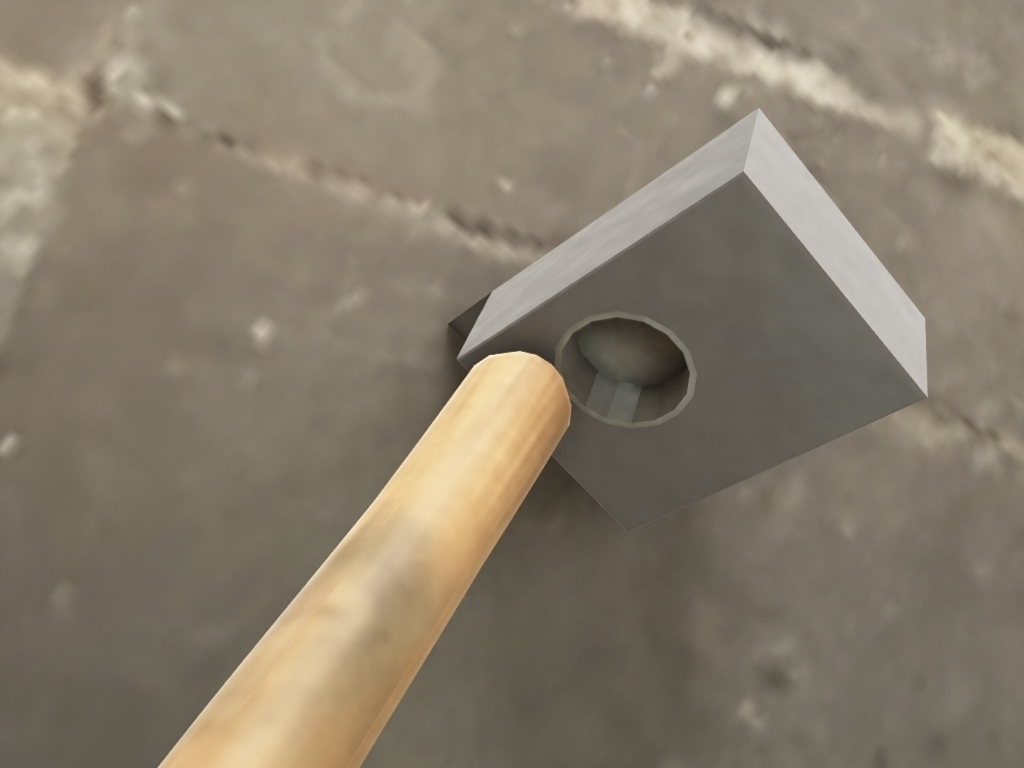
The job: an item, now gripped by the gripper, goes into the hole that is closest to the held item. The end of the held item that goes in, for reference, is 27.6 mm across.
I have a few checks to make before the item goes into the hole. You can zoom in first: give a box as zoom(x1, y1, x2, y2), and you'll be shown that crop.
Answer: zoom(260, 230, 750, 720)
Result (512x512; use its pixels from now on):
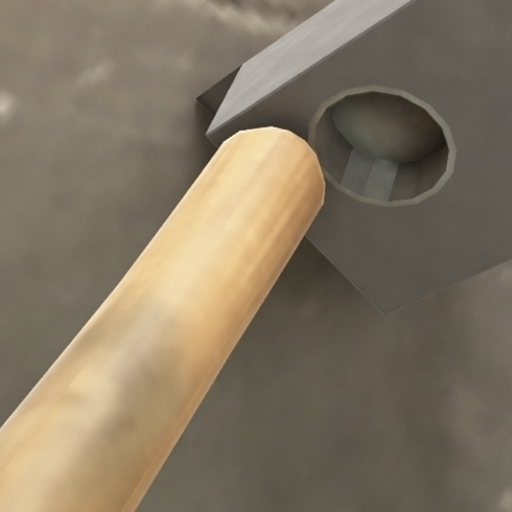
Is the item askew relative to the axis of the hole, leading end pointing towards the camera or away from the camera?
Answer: away
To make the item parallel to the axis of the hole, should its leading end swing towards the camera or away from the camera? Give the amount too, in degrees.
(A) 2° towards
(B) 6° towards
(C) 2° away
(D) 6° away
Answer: B
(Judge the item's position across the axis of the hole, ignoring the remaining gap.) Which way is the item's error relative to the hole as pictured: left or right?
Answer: Left
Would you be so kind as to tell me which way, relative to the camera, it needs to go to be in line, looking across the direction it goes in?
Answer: Toward the camera
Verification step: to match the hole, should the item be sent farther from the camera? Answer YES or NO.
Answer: NO
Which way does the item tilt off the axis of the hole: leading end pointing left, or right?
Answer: right
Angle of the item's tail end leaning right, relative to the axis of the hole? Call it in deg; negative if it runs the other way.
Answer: -4
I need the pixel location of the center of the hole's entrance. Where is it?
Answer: (380, 148)
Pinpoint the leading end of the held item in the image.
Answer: (277, 166)
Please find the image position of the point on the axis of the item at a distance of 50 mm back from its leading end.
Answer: (204, 287)
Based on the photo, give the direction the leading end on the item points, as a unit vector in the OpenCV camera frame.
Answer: [0.31, -0.49, 0.81]
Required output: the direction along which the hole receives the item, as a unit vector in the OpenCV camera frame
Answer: [0.27, -0.60, 0.76]
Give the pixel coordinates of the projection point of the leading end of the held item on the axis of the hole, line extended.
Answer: (376, 159)
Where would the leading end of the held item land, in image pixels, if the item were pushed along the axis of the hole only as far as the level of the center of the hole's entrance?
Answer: (281, 156)
